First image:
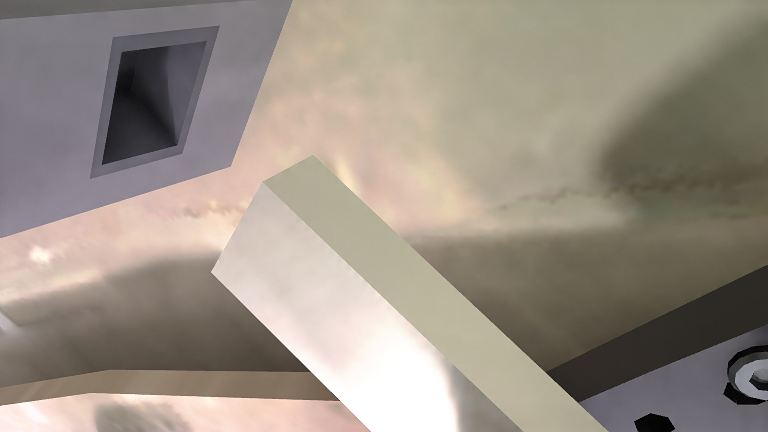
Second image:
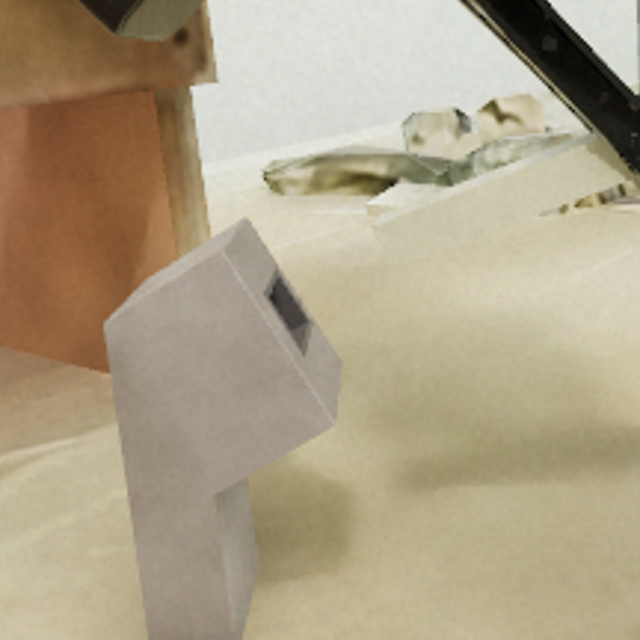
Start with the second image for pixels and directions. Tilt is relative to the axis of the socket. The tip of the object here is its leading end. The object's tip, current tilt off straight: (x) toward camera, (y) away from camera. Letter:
y

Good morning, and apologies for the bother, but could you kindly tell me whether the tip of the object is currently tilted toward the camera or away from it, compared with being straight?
Away

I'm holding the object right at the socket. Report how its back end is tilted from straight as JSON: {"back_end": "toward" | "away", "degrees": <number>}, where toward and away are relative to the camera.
{"back_end": "toward", "degrees": 2}

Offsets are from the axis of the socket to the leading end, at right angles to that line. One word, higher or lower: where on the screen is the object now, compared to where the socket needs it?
higher

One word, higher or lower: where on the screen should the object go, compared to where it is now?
lower

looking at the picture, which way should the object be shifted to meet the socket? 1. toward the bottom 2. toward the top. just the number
1

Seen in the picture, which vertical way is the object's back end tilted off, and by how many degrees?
Down, 10°

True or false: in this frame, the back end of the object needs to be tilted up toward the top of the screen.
True

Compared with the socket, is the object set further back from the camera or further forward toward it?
Further back
